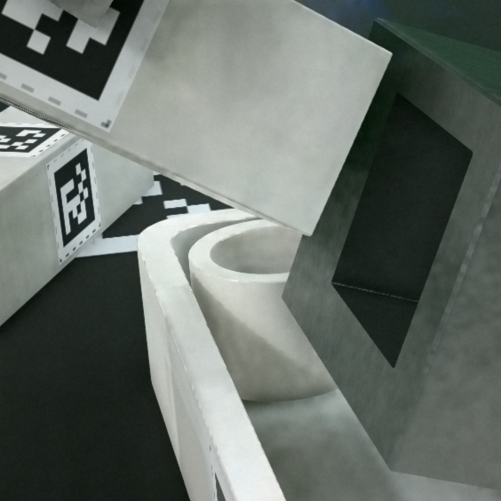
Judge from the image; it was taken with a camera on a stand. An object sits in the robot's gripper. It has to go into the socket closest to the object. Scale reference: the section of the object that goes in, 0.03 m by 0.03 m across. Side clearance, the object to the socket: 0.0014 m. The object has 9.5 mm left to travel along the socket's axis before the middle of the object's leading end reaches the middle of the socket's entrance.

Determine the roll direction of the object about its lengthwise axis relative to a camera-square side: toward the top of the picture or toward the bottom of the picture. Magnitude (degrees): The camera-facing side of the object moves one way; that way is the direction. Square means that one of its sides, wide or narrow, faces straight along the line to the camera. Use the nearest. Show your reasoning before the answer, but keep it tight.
Across its leading end, its midline runs from (272, 222) to (349, 49)
Square to the camera, that would run from (269, 220) to (353, 50)
So it's rolled about 6° toward the top of the picture
Answer: 6° up

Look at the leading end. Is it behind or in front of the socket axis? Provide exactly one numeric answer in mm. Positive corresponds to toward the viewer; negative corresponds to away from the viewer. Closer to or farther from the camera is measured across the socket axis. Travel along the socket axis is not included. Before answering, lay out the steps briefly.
Leading end at (310, 136), socket at (395, 223)
Gap along the axis ≈ 9.5 mm
Pushed straight in, it lands at (365, 149)
Its miss has a component of 47.2 px away from the viewer
Scale that way ≈ 2.46 px/mm
Offset = 47.2 / 2.46 = 19.2 mm
Answer: -19.2

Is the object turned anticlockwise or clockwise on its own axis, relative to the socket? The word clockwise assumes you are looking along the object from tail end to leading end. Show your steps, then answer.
Across its leading end, its midline runs from (272, 222) to (349, 49)
Matched to the socket, that would run from (265, 217) to (358, 52)
So it's rolled about 13° anticlockwise
Answer: Anticlockwise

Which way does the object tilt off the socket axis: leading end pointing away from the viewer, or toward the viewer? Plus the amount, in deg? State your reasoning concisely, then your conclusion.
If it were straight, the object would be seen about 71° from end-on
It's seen about 65° from end-on
Its tail end leans 71 - 65 = 6° toward the viewer, so its leading end points away from the viewer
Answer: 6° away

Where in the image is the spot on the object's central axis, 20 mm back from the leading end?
(204, 83)

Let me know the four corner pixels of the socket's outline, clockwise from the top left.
(397, 91), (473, 152), (393, 369), (330, 283)

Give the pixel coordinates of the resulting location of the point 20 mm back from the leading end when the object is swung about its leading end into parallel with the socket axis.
(192, 106)
